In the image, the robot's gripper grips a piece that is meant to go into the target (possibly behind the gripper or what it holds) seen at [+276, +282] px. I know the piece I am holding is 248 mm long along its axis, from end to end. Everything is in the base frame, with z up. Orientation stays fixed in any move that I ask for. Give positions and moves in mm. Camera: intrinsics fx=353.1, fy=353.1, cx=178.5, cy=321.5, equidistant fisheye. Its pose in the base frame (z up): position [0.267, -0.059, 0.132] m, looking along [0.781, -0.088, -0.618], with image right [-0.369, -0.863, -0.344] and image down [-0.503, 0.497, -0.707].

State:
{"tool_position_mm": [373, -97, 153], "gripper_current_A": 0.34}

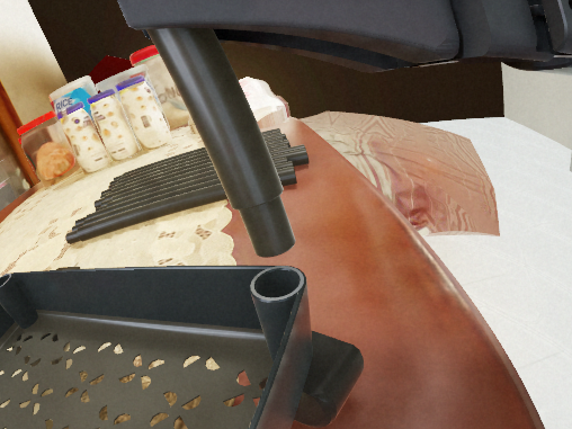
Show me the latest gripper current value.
0.34 A

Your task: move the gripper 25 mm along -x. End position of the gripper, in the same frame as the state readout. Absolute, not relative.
[348, -97, 153]
